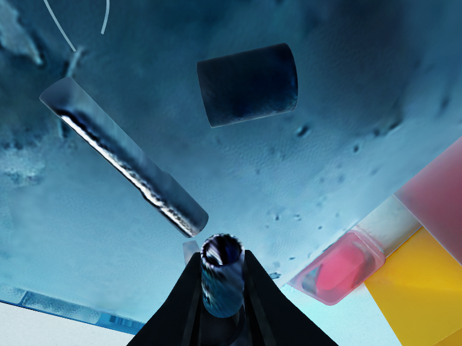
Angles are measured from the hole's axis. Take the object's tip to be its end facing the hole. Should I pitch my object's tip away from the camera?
No.

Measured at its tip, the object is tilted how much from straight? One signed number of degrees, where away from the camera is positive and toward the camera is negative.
+4°

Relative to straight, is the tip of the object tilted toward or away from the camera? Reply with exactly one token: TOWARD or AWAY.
AWAY

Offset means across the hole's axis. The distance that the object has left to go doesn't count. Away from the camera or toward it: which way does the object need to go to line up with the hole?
toward

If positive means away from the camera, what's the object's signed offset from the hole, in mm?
+6 mm

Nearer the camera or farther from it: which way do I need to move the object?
Nearer the camera.

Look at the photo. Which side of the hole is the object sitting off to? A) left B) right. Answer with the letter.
B

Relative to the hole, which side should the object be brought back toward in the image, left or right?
Left
